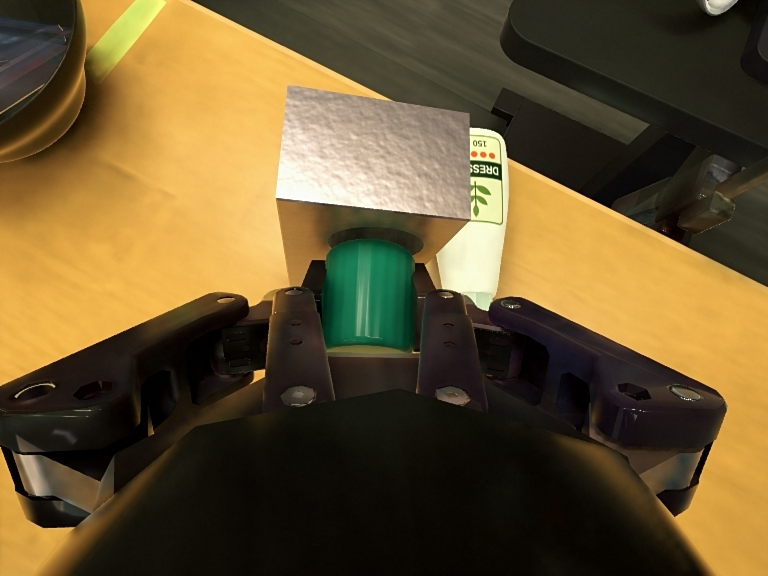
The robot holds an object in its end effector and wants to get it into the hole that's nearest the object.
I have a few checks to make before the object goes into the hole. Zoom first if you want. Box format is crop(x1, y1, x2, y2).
crop(270, 140, 490, 360)
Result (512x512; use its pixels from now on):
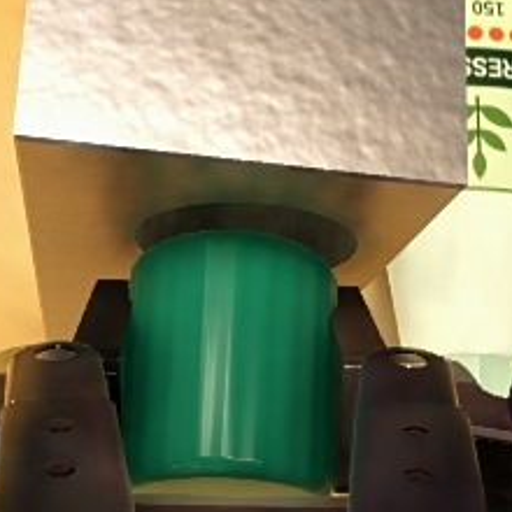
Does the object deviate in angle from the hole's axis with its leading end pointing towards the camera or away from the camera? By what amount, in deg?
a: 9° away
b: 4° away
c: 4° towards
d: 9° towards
a
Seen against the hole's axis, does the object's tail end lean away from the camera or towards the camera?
Towards
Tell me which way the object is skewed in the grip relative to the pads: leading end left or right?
Right
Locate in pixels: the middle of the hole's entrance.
(246, 244)
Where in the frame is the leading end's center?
(234, 276)
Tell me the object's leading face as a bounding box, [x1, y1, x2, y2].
[131, 225, 336, 317]
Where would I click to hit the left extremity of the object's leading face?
(131, 271)
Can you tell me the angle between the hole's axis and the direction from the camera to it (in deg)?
70
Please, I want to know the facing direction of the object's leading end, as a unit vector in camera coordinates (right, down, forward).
[0.03, -0.92, 0.38]
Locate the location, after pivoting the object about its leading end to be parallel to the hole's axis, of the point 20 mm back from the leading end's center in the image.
(229, 393)
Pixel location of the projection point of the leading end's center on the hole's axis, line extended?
(245, 274)
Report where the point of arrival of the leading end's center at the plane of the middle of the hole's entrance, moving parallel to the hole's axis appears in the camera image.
(235, 246)
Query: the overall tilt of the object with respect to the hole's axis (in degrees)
9
